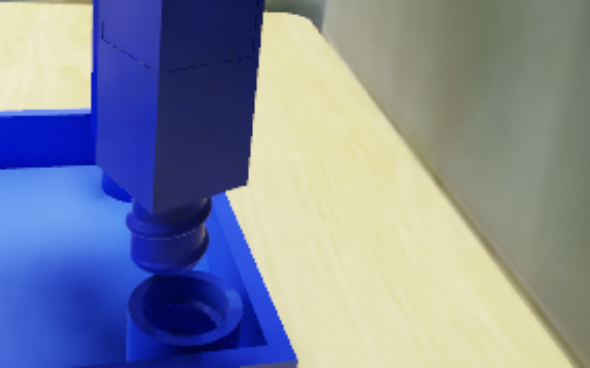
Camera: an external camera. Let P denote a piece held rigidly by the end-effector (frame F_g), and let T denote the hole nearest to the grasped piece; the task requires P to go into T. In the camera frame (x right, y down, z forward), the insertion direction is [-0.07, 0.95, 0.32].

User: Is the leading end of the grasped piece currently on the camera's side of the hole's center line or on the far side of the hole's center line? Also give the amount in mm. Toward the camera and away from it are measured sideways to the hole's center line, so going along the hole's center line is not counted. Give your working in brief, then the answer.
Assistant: Bottom at [166, 254], hole at [185, 304]
Gap along the axis ≈ 11.8 mm
Pushed straight in, it lands at [164, 290]
Its miss has a component of 13.5 px away from the camera
Scale that way ≈ 2.34 px/mm
Offset = 13.5 / 2.34 = 5.8 mm
Answer: 5.8 mm to the far side

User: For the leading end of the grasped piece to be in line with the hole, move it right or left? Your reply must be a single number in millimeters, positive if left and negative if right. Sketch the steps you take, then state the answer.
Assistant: Bottom at [166, 254], hole at [185, 304]
Gap along the axis ≈ 11.8 mm
Pushed straight in, it lands at [164, 290]
Its miss has a component of 22.3 px left
Scale that way ≈ 3.58 px/mm
Offset = 22.3 / 3.58 = 6.2 mm
Answer: -6.2

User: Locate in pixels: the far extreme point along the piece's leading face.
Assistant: [167, 234]

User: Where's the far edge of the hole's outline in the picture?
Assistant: [186, 276]

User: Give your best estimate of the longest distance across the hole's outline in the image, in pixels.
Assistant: 89

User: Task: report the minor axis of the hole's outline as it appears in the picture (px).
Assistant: 58

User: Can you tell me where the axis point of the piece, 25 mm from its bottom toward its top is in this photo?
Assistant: [170, 174]

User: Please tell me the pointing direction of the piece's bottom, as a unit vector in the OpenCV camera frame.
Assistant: [-0.08, 0.95, 0.31]

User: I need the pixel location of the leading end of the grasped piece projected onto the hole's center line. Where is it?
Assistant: [188, 268]

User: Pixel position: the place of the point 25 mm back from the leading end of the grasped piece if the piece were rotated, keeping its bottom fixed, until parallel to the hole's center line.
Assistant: [170, 175]
